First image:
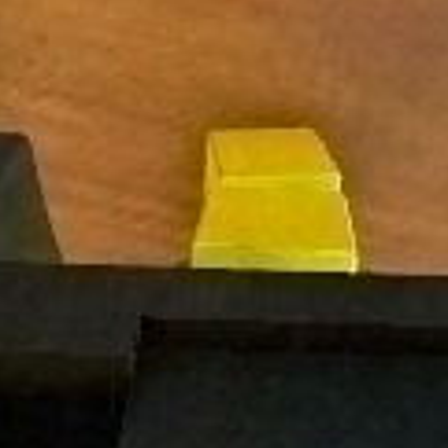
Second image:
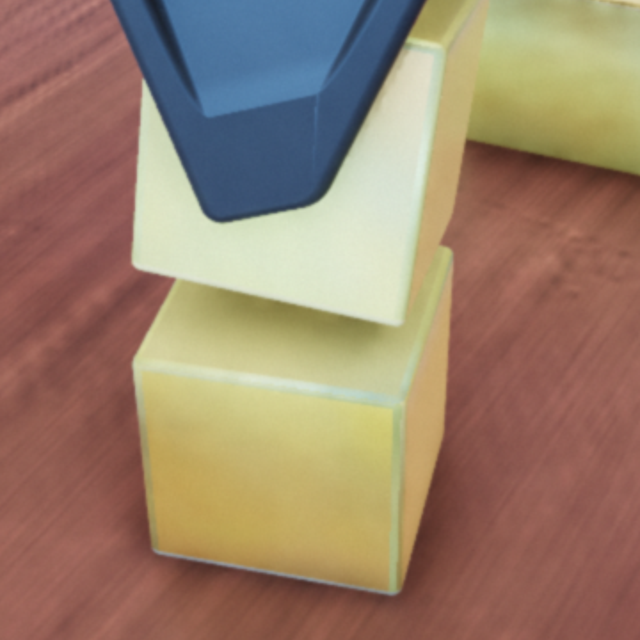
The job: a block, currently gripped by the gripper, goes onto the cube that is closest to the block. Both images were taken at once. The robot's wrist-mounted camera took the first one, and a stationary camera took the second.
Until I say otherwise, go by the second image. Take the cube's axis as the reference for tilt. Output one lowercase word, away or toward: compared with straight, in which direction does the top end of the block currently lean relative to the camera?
away
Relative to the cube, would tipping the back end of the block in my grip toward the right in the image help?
No
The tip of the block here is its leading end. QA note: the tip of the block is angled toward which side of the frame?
Left
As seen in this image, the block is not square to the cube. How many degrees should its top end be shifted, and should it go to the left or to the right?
7.3 degrees, to the left
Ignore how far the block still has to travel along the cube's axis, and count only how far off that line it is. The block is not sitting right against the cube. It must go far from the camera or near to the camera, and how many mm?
Near to the camera, by 3 mm.
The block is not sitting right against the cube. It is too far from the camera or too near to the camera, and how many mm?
Too far from the camera, by 3 mm.
